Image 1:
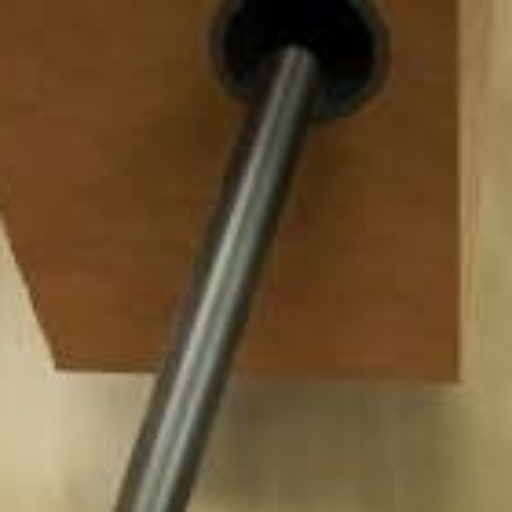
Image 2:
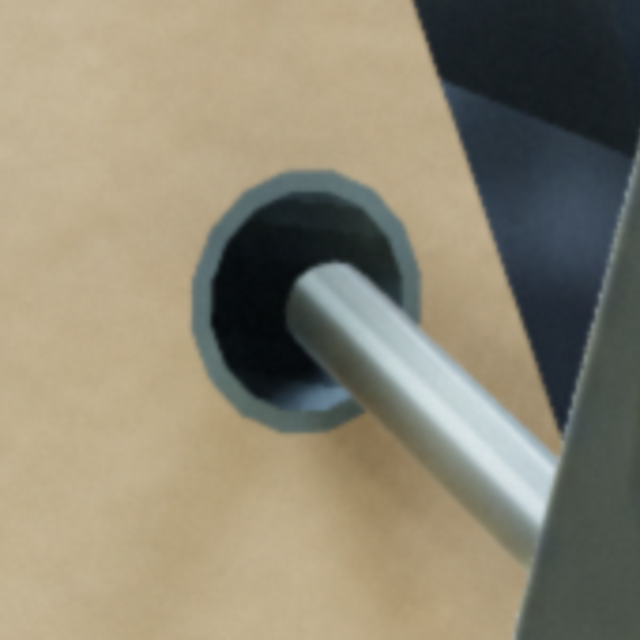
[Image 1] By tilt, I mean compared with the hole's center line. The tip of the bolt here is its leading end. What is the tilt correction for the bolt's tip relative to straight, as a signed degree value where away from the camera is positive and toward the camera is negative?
+19°

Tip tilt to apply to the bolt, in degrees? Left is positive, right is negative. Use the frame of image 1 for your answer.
+4°
